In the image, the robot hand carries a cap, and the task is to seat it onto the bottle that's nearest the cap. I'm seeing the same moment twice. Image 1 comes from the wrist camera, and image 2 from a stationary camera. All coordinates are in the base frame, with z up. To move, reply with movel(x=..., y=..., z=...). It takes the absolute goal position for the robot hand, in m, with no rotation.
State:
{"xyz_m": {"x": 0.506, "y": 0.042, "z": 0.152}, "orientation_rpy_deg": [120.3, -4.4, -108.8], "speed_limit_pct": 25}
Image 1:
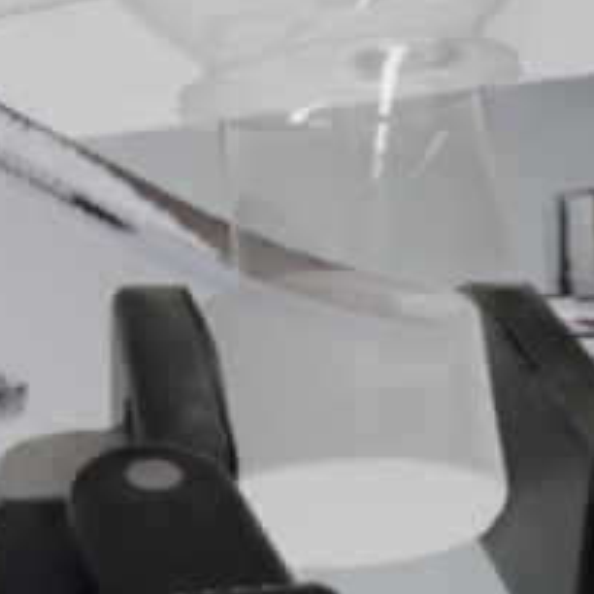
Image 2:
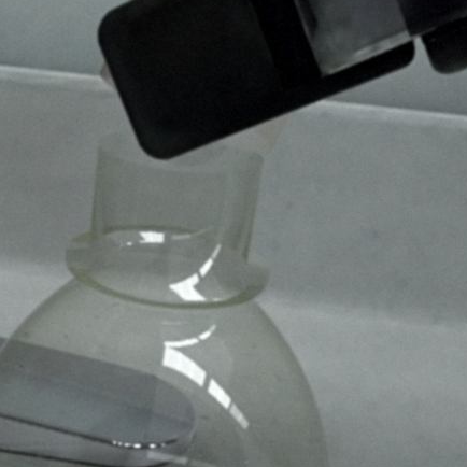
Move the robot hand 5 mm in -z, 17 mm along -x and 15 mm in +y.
movel(x=0.489, y=0.057, z=0.147)
